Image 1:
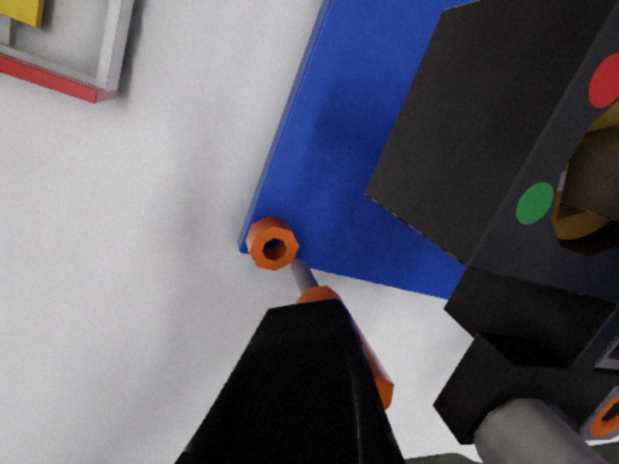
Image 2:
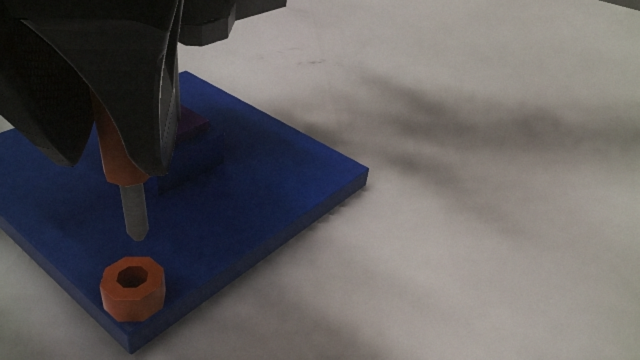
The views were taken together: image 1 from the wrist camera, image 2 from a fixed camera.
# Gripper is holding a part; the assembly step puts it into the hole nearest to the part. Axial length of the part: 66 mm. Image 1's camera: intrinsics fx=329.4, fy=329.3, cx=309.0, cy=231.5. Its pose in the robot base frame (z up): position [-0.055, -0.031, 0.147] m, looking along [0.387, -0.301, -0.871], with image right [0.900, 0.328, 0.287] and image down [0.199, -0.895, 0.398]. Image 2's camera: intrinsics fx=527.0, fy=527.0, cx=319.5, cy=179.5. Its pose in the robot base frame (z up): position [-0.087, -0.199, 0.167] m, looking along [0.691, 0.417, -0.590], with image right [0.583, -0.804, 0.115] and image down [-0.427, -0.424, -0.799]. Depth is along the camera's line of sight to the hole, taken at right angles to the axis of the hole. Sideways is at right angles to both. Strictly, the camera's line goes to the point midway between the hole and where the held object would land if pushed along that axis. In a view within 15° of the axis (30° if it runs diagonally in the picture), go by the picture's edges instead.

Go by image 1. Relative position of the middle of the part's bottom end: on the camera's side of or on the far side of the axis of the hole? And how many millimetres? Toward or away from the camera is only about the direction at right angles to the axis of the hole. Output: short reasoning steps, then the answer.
Image 1: leading end at (296,262), hole at (274,249)
Image 2: leading end at (138,238), hole at (132,276)
Let g be the gap along the axis, d the offset away from image 1's camera, and s the offset to the right in image 1
s ≈ 5.6 mm
In image 1 it looks 8.1 mm out along the axis: 0.49 g + 0.87 d - 0.04 s = 8.1
In image 2 it looks 12.5 mm out along the axis: 0.69 g - 0.2 d + 0.69 s = 12.5
Solving: g = 13.1 mm, d = 2.2 mm
=> far side, 2.2 mm

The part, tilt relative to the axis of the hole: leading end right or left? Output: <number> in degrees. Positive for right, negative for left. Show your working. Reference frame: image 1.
Leading end at (296,262)
20 mm back along its center line: (309,290)
If it were straight, that would be at (310,290)
The difference has a component of 0.8 px left
At about 2.94 px/mm, that's 0.8 / 2.94 = 0.3 mm
Its rear end leans asin(0.3 / 20) = 1° that way, so its leading end points right
=> +1

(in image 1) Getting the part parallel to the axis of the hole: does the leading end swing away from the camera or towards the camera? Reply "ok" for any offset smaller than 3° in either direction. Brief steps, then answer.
If it were straight, the part would be seen about 33° from end-on
It's seen about 32° from end-on
Its rear end leans 33 - 32 = 1° towards the camera, so its leading end points away from the camera
=> ok
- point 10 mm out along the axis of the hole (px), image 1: (279,260)
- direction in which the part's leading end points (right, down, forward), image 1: [-0.27, -0.39, 0.88]
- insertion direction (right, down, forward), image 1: [-0.29, -0.40, 0.87]
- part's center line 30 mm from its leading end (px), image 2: (128,167)
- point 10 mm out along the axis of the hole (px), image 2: (129,256)
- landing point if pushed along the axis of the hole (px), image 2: (142,265)
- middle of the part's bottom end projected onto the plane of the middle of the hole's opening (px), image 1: (288,247)

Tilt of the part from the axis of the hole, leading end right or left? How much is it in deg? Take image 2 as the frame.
right, 1°
